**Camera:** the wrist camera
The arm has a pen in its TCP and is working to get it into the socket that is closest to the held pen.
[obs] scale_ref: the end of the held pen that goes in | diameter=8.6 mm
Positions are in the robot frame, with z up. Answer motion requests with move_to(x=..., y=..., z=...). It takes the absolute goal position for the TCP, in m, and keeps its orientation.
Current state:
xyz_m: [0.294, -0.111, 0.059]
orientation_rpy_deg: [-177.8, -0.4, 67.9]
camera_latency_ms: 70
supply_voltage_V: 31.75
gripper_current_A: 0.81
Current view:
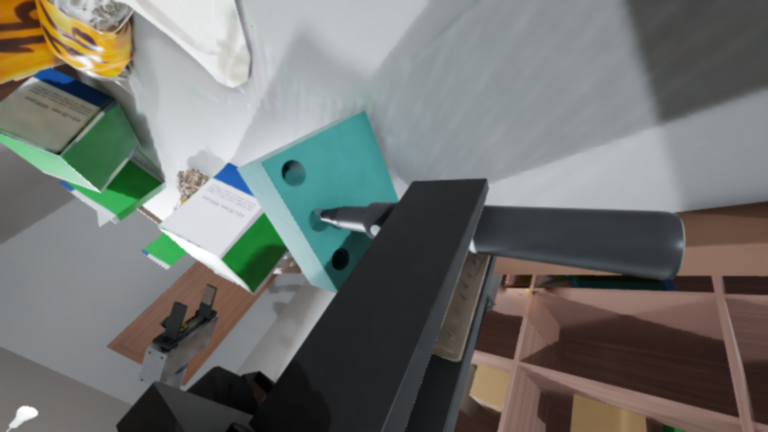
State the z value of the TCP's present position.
0.059 m
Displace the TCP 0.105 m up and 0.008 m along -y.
move_to(x=0.294, y=-0.119, z=0.164)
